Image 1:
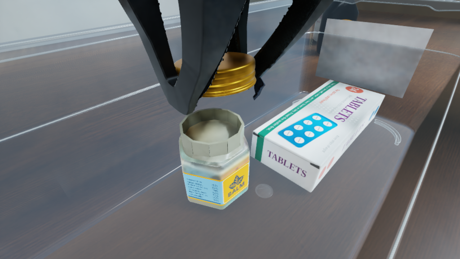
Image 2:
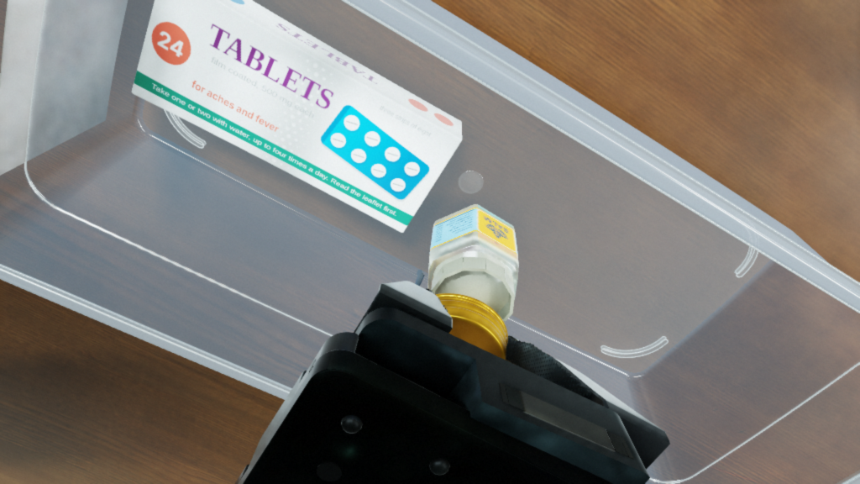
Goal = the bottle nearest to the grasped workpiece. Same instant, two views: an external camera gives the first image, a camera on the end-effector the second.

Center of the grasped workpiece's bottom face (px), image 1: [216, 82]
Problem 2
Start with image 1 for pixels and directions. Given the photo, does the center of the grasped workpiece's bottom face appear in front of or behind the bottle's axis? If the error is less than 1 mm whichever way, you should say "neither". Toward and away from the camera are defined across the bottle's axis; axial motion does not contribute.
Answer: Behind
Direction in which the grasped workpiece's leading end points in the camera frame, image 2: [0.15, -0.58, 0.80]
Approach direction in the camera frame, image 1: [0.01, 0.81, 0.58]
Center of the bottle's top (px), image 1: [211, 124]
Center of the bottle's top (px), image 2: [472, 302]
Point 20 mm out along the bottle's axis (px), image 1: [209, 90]
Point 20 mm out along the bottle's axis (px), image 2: [471, 335]
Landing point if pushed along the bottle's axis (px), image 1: [217, 117]
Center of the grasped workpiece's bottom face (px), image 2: [453, 333]
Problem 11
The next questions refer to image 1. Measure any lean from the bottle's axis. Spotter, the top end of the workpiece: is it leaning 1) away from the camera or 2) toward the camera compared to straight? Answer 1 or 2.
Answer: 1
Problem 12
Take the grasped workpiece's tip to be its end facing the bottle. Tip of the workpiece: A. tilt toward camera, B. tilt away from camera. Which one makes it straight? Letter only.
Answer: B
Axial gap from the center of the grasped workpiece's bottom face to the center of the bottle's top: 21.3 mm
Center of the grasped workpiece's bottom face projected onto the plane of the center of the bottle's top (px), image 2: [455, 299]
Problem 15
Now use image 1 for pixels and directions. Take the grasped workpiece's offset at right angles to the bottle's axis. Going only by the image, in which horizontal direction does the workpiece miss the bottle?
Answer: Rightward
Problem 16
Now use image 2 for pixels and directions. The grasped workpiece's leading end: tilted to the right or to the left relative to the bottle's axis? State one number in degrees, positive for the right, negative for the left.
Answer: 5
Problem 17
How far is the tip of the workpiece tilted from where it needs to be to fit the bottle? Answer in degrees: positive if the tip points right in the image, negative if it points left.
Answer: +5°
